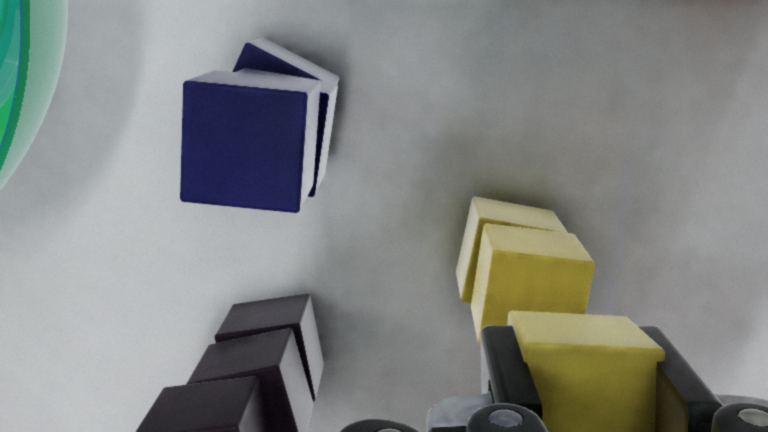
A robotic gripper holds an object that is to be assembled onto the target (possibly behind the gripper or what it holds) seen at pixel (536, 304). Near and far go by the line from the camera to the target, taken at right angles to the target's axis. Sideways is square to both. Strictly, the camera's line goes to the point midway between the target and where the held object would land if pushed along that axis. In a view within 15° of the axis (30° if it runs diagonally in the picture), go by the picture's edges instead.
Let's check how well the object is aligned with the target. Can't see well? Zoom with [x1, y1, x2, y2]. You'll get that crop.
[420, 142, 710, 432]
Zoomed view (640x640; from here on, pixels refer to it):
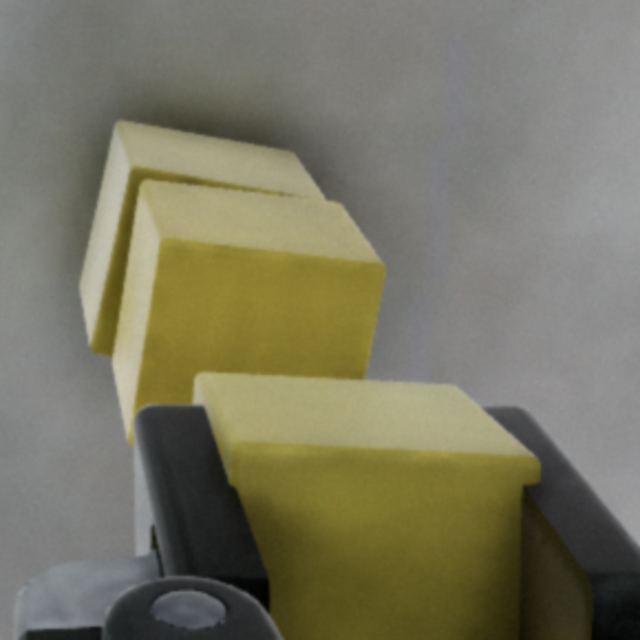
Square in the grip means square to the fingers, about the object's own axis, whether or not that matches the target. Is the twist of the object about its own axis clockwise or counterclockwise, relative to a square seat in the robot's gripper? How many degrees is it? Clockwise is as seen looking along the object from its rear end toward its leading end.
3° clockwise
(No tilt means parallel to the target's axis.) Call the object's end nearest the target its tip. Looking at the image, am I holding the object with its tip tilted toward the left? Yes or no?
Yes
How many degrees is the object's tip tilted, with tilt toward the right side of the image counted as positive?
-4°
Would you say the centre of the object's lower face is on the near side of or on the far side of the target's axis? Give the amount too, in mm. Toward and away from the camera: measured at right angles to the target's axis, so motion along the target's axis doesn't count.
4.3 mm to the far side
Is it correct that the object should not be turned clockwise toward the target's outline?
No
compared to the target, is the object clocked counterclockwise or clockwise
counterclockwise
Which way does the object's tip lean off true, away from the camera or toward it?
Away
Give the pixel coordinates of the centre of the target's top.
(256, 359)
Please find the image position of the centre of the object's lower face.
(316, 503)
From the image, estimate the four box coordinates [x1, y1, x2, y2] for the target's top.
[126, 237, 390, 476]
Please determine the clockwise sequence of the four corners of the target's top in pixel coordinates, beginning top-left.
(160, 237), (390, 265), (348, 476), (126, 450)
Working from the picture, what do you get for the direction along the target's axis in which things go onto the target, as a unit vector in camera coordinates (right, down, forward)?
[0.03, -0.26, 0.96]
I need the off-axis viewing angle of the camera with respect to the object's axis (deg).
21
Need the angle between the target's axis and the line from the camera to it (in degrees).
23
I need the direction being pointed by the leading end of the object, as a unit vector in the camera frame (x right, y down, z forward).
[0.02, -0.12, 0.99]
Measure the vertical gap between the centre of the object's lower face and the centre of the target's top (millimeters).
28.1
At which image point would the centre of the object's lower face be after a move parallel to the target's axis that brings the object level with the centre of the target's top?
(269, 392)
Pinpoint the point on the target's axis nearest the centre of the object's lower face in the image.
(300, 466)
